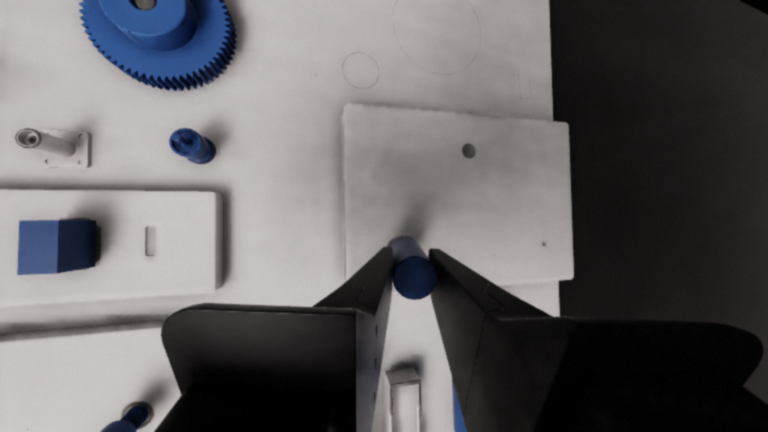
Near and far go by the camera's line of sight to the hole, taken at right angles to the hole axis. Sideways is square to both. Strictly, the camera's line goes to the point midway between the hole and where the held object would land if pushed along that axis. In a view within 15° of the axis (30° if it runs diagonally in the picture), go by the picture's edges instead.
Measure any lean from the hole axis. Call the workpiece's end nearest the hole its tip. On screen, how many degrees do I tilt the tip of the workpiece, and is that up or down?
10°, down
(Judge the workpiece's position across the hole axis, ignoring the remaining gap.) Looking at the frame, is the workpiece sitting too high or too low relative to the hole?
Too high
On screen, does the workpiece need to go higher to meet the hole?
No
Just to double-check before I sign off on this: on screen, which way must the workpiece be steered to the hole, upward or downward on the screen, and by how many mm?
Downward, 1.1 mm
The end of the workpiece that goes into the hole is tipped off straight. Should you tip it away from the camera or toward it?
toward
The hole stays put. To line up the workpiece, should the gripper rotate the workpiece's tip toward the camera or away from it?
Rotate the tip 10° toward the camera.
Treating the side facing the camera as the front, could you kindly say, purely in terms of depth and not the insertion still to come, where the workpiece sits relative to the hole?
Behind it
